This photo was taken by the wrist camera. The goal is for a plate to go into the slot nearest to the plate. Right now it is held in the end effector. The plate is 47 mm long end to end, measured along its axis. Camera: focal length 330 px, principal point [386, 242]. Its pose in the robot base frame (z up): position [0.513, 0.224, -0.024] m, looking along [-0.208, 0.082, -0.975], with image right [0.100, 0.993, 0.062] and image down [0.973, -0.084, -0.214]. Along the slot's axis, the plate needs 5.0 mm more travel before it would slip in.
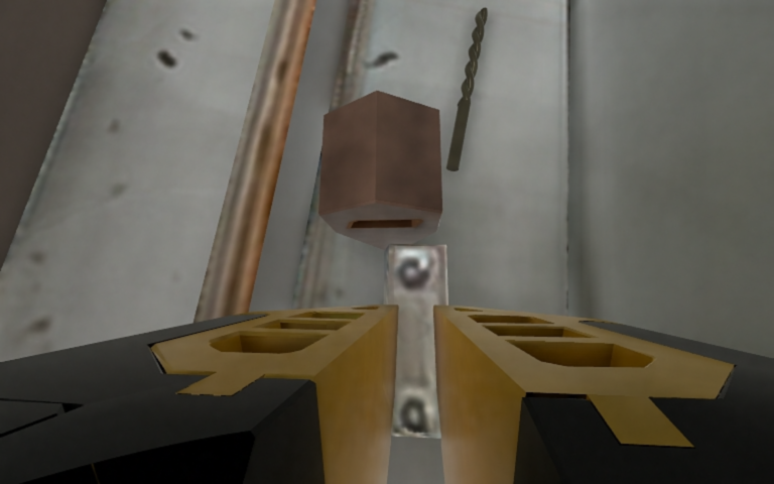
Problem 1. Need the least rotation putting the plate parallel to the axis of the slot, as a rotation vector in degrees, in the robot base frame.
[0, 1, 0]
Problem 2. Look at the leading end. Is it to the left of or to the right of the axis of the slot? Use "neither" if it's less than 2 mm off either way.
right
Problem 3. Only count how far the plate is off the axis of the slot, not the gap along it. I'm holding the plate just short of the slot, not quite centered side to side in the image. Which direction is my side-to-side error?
Rightward.
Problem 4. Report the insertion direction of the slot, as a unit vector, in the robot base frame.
[-0.99, 0.11, 0.00]
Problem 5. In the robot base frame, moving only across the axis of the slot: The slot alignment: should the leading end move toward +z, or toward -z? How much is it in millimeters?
+z, 1.9 mm
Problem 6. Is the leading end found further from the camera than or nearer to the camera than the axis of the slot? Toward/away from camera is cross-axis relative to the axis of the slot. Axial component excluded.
further
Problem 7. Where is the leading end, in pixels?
[414, 244]
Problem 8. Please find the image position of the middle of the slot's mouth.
[383, 224]
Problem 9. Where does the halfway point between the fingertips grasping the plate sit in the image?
[414, 326]
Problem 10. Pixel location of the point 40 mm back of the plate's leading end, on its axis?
[415, 409]
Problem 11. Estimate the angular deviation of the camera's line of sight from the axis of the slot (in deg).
74°
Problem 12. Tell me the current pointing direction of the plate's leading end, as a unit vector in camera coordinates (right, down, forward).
[0.01, -0.97, 0.24]
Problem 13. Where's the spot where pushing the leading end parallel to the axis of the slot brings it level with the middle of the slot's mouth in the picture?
[414, 226]
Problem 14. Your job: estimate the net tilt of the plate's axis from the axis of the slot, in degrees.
1°
